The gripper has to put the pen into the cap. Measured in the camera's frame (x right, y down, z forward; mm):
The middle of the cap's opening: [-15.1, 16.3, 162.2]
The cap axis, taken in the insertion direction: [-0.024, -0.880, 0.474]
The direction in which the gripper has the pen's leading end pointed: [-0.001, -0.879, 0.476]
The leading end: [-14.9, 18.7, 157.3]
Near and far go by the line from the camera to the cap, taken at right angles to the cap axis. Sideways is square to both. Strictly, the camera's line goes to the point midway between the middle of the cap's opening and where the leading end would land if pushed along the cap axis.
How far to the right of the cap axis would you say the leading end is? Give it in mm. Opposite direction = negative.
0

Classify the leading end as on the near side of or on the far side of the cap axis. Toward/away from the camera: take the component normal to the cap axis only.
near side

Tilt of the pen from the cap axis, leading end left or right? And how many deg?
right, 1.3 degrees
